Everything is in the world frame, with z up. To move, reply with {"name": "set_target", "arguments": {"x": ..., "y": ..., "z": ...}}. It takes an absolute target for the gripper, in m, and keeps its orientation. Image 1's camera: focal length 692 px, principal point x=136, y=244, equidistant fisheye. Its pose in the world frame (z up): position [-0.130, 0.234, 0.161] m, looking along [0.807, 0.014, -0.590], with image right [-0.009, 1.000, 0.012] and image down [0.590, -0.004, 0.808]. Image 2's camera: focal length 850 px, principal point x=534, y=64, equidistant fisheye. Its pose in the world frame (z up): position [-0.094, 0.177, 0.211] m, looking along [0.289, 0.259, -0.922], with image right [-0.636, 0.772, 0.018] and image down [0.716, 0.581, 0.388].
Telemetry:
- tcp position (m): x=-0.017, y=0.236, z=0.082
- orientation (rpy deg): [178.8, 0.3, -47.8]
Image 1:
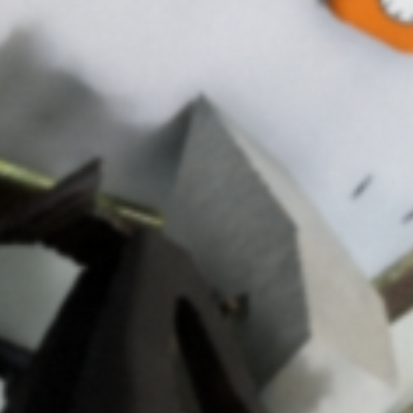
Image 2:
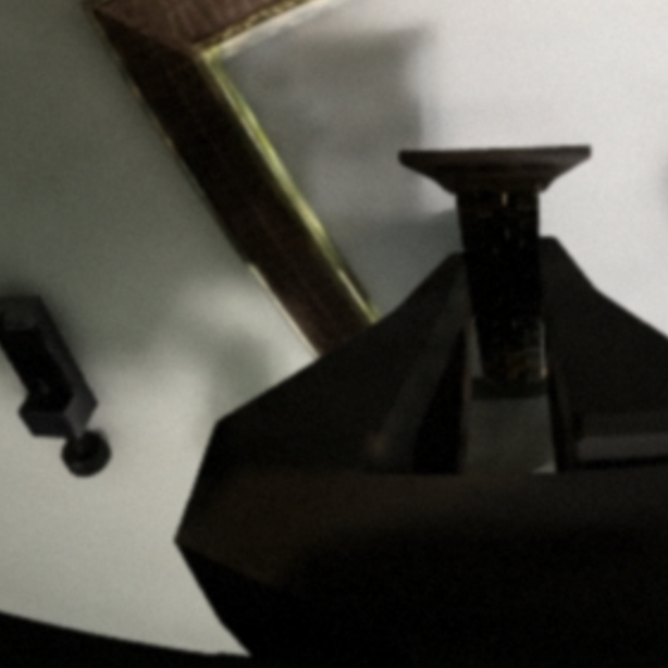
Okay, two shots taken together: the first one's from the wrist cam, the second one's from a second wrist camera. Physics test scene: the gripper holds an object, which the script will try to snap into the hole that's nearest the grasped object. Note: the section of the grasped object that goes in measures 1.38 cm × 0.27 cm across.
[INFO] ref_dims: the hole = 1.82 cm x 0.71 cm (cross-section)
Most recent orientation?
[178.8, 0.3, -47.8]
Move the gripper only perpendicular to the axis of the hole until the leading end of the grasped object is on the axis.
{"name": "set_target", "arguments": {"x": -0.015, "y": 0.234, "z": 0.080}}
